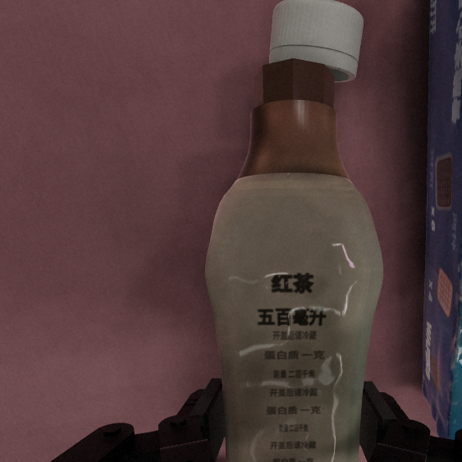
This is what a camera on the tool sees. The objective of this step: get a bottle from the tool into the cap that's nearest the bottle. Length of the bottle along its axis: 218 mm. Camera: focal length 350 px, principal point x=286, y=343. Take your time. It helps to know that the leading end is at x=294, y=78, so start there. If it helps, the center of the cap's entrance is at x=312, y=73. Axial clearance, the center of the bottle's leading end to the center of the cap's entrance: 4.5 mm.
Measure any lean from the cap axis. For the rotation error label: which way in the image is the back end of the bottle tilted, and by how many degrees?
Right, 6°

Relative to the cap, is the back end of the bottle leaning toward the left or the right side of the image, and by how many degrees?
Toward the right side, 6 degrees

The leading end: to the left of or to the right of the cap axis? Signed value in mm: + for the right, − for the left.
-6

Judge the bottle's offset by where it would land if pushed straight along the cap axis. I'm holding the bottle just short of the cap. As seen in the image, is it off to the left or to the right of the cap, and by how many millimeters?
To the left, 6 mm

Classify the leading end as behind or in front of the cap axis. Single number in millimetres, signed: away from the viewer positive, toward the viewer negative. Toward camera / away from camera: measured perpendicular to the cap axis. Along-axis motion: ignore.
-17

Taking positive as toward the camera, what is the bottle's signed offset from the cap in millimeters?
+17 mm

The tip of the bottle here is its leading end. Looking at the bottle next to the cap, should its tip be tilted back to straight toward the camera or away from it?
Its tip should be tilted back toward the camera.

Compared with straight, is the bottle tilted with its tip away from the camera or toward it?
It's tilted with its tip away from the camera.

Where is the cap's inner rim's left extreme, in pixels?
x=274, y=68

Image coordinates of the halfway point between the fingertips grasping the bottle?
x=291, y=402

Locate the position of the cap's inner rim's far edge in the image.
x=310, y=80

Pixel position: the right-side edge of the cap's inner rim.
x=349, y=78

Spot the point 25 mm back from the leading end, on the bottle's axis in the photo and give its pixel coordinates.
x=293, y=164

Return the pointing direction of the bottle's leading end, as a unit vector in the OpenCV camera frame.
[0.00, -0.96, -0.28]

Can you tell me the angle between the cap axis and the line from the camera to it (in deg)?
81

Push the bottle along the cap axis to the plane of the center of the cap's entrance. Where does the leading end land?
x=295, y=60
